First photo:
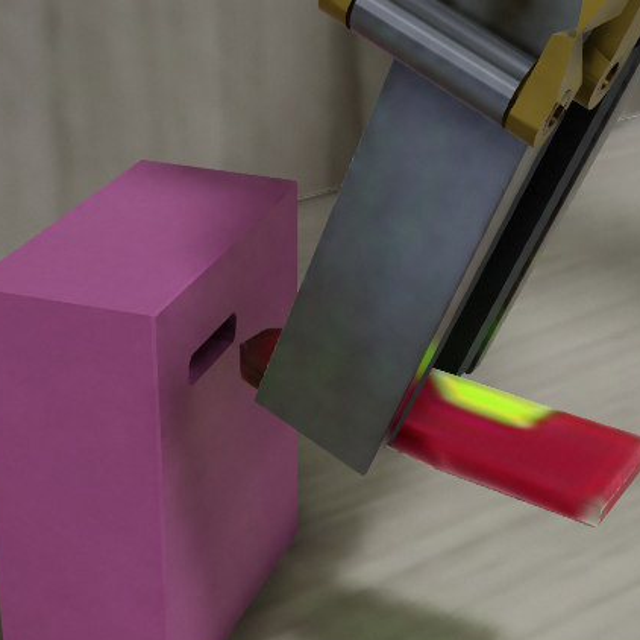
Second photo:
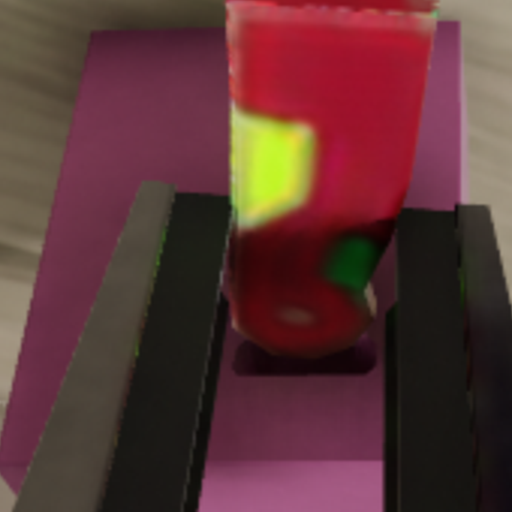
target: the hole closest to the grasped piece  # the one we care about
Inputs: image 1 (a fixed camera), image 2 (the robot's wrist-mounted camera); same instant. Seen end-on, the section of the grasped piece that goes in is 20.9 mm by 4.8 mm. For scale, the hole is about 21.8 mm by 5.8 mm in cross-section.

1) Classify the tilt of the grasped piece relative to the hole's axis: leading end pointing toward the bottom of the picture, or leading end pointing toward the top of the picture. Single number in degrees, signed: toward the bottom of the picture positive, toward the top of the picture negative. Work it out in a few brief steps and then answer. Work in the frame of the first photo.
Leading end at (247, 345)
50 mm back along its center line: (507, 438)
If it were straight, that would be at (527, 390)
The difference has a component of 49.8 px toward the bottom of the picture
At about 6.04 px/mm, that's 49.8 / 6.04 = 8.2 mm
Its rear end leans asin(8.2 / 50) = 9° that way, so its leading end points toward the top of the picture
=> -9
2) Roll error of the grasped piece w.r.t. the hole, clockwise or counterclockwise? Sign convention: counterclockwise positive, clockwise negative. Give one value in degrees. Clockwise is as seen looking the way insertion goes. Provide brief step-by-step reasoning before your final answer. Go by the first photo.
Across its leading end, its midline runs from (246, 357) to (247, 333)
Matched to the hole, that would run from (246, 357) to (248, 333)
So it's rolled about 2° counterclockwise
=> 2
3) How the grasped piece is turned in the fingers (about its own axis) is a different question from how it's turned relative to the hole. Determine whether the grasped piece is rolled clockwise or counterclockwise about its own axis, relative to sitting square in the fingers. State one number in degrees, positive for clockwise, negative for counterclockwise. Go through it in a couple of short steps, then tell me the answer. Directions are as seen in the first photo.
Across its leading end, its midline runs from (246, 357) to (247, 333)
Square in the fingers, that would run from (246, 357) to (248, 333)
So it's rolled about 2° counterclockwise
=> -2
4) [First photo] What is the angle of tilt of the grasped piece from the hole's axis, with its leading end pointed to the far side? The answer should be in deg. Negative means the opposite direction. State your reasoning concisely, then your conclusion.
If it were straight, the grasped piece would be seen about 70° from end-on
It's seen about 64° from end-on
Its rear end leans 70 - 64 = 6° to the near side, so its leading end points to the far side
=> 6
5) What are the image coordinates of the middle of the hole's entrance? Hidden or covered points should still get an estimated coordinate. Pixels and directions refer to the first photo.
(213, 348)
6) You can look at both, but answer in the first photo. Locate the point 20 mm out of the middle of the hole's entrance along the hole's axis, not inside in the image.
(321, 366)
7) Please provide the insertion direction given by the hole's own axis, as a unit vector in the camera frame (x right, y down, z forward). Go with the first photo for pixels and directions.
[-0.96, -0.16, 0.21]
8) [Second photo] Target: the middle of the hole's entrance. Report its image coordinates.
(305, 357)
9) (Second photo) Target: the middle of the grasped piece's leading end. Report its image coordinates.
(298, 347)
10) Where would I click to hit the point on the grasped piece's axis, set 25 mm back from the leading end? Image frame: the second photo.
(308, 246)
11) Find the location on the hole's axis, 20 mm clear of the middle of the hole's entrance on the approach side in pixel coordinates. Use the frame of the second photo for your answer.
(286, 291)
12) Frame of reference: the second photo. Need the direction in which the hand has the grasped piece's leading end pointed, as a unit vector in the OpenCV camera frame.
[-0.09, 0.74, 0.67]
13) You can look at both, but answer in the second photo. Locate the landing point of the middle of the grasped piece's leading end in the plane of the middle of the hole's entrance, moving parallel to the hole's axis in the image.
(304, 367)
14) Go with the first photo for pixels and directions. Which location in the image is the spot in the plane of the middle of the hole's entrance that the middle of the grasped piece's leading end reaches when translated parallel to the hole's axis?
(212, 340)
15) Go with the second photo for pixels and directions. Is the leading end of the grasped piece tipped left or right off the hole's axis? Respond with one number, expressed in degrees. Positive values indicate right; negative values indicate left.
-11
